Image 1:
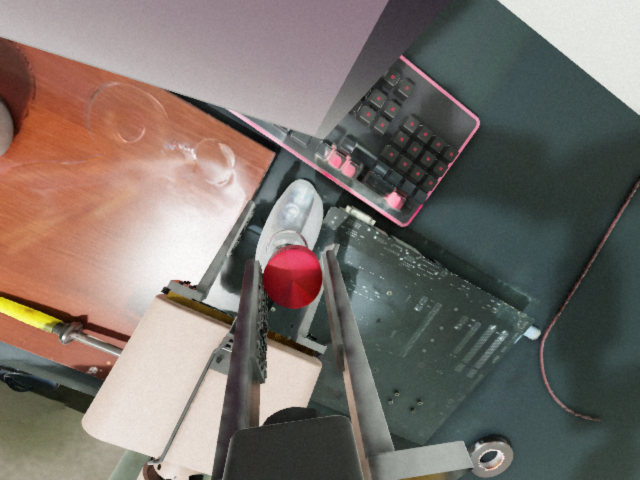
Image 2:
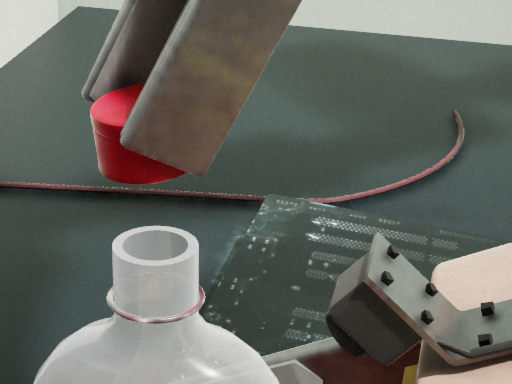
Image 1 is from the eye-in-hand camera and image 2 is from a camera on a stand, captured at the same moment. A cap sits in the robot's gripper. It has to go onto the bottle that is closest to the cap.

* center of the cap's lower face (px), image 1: (294,272)
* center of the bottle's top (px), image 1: (286,257)
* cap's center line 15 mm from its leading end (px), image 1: (293,278)
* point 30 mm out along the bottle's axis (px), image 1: (284,274)
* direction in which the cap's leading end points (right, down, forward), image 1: [-0.06, -0.11, 0.99]
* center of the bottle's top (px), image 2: (155,245)
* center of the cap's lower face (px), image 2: (152,159)
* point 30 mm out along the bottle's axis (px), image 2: (154,149)
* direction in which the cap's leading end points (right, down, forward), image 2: [0.10, 0.88, 0.46]
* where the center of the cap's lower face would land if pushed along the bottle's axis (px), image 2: (153,237)
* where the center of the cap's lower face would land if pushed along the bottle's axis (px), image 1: (294,258)

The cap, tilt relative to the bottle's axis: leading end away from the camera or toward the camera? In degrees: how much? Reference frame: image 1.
away, 8°

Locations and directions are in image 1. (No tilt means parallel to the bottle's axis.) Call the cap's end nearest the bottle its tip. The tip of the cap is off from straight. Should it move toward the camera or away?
toward

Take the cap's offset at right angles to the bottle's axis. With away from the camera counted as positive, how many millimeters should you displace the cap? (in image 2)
-4.8 mm

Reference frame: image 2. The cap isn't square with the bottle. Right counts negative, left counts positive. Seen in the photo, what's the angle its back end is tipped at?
7°
